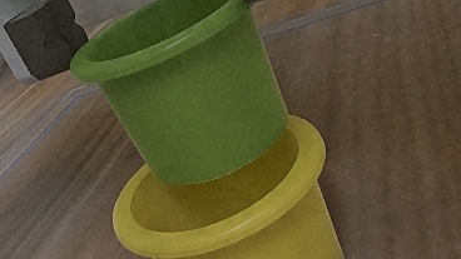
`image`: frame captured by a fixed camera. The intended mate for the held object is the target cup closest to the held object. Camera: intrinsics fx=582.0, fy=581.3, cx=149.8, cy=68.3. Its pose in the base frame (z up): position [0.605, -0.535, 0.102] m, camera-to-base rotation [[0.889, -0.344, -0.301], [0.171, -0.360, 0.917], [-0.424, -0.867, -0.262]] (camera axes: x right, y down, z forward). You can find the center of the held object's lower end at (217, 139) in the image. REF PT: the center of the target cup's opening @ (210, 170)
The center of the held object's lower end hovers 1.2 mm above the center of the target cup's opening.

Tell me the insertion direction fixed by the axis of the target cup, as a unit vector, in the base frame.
[0.00, 0.00, -1.00]
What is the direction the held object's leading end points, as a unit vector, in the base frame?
[0.00, 0.03, -1.00]
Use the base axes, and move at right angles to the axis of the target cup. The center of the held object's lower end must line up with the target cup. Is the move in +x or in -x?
-x
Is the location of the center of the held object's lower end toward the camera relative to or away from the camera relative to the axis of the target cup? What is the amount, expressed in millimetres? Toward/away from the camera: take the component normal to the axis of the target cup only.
away, 12.1 mm
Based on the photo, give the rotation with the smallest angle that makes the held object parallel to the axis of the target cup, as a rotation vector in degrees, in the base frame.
[-2, 0, 0]
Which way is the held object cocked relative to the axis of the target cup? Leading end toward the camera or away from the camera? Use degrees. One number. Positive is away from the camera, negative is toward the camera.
+1
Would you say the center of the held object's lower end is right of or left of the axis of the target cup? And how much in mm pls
right, 5.0 mm
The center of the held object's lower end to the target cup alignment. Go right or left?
left
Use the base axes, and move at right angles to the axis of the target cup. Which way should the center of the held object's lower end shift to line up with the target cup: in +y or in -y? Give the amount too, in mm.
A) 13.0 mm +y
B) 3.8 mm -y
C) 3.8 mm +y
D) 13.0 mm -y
D
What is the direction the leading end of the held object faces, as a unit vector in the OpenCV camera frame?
[0.43, 0.86, 0.29]
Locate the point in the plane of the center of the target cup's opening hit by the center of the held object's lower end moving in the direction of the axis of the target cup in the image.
(219, 143)
